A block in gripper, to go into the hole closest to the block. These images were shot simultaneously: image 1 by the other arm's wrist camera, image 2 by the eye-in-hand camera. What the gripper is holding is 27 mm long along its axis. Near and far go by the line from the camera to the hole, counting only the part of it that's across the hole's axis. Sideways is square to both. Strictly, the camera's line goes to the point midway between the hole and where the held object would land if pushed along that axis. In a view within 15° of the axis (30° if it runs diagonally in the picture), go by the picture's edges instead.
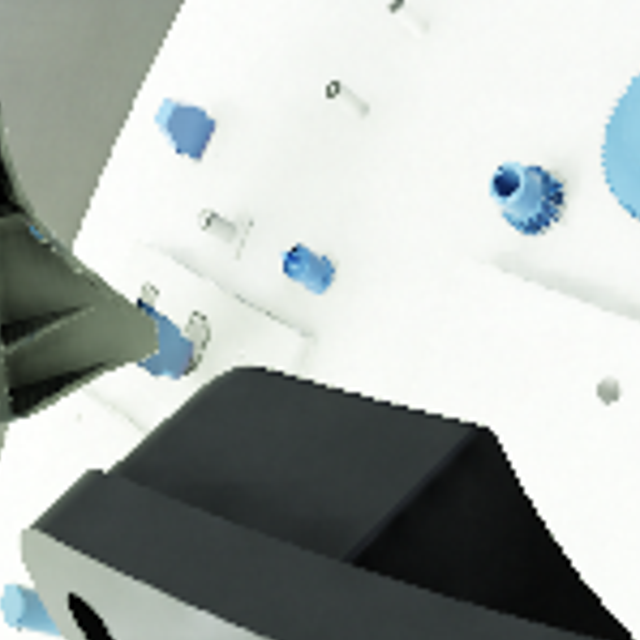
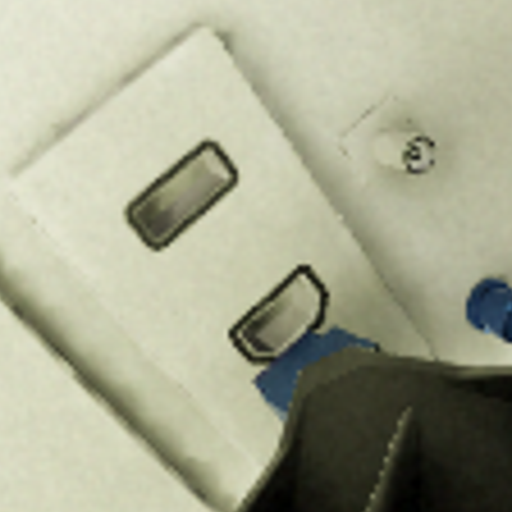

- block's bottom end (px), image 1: [182, 360]
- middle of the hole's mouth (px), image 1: [192, 344]
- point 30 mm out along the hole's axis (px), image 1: [137, 317]
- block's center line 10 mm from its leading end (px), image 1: [164, 348]
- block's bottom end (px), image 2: [289, 367]
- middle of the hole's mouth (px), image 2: [283, 320]
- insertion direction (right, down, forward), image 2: [-0.50, -0.16, 0.85]
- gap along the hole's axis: 7 mm
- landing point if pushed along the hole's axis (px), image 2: [275, 356]
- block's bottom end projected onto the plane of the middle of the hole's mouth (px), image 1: [194, 365]
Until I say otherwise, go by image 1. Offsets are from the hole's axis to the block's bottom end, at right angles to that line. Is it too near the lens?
Yes
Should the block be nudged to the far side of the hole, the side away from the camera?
Yes
